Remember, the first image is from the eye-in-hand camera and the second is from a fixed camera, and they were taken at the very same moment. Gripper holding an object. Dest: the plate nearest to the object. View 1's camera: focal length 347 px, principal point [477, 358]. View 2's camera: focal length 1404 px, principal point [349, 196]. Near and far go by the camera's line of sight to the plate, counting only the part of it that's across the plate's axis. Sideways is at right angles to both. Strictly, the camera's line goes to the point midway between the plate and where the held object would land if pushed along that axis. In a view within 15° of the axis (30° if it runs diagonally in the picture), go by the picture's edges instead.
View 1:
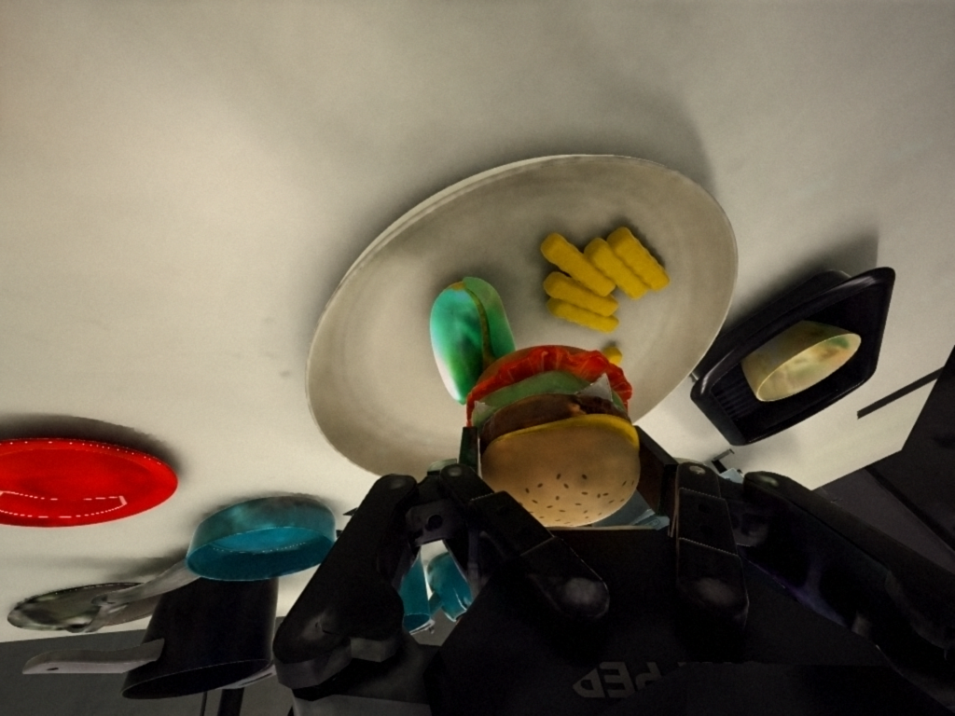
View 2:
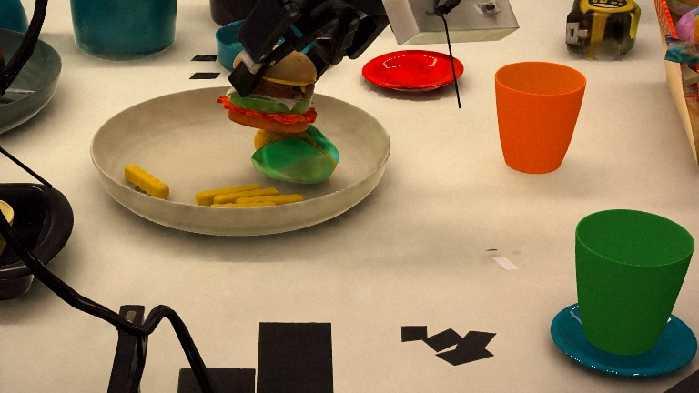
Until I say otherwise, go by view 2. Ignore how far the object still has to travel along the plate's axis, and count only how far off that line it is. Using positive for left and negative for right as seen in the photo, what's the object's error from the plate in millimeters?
-21.5 mm

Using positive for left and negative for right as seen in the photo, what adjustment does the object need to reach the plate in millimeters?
+21.5 mm

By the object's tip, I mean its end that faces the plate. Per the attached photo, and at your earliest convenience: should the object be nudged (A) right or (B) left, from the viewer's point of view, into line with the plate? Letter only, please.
B

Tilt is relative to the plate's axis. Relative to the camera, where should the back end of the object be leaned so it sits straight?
Toward the camera

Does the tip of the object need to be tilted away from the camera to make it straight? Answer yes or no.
yes

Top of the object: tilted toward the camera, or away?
Away

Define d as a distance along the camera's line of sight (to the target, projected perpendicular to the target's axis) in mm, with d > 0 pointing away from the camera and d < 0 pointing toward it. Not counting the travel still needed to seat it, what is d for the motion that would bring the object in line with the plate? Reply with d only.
11.4

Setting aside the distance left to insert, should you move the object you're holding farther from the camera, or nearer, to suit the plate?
Farther

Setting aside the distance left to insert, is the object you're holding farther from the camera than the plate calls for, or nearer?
Nearer

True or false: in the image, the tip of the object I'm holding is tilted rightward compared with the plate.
False

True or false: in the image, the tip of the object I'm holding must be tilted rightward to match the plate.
True
